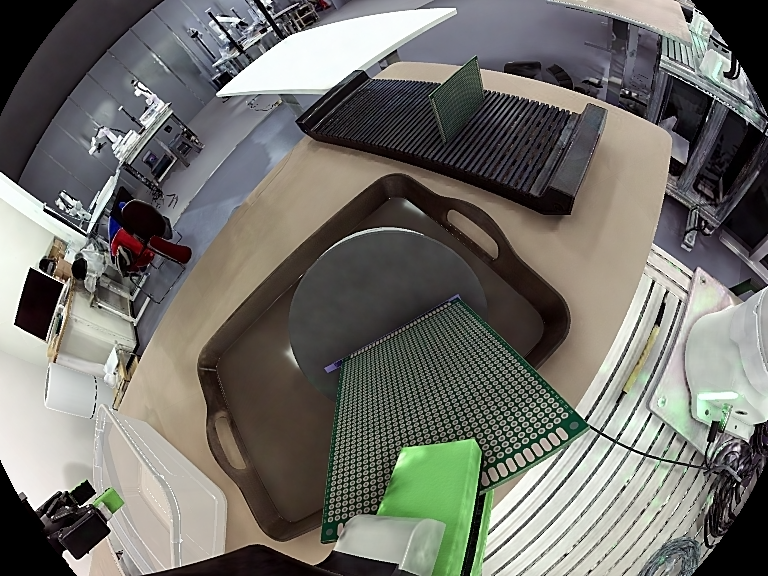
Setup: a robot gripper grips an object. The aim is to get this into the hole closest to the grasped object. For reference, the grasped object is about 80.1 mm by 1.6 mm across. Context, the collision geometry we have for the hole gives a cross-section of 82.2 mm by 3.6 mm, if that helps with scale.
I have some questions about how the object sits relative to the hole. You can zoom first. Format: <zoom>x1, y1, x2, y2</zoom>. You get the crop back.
<zoom>290, 250, 510, 470</zoom>
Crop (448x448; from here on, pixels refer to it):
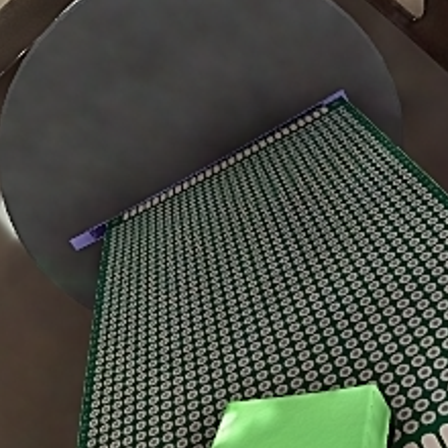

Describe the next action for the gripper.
Move the object 6.2 mm left and 3.3 mm farther from the camera. Then slide it straight in.

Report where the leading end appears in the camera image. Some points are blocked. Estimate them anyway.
[224, 162]

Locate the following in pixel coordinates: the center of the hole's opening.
[205, 175]

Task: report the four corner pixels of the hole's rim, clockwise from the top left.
[88, 231], [322, 102], [327, 112], [95, 240]

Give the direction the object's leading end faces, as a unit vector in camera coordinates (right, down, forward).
[-0.06, -0.24, 0.97]

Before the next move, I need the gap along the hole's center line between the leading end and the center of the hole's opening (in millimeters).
1.6 mm

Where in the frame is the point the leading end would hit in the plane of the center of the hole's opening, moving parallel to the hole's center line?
[223, 160]

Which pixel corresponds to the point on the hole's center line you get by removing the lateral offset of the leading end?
[205, 177]
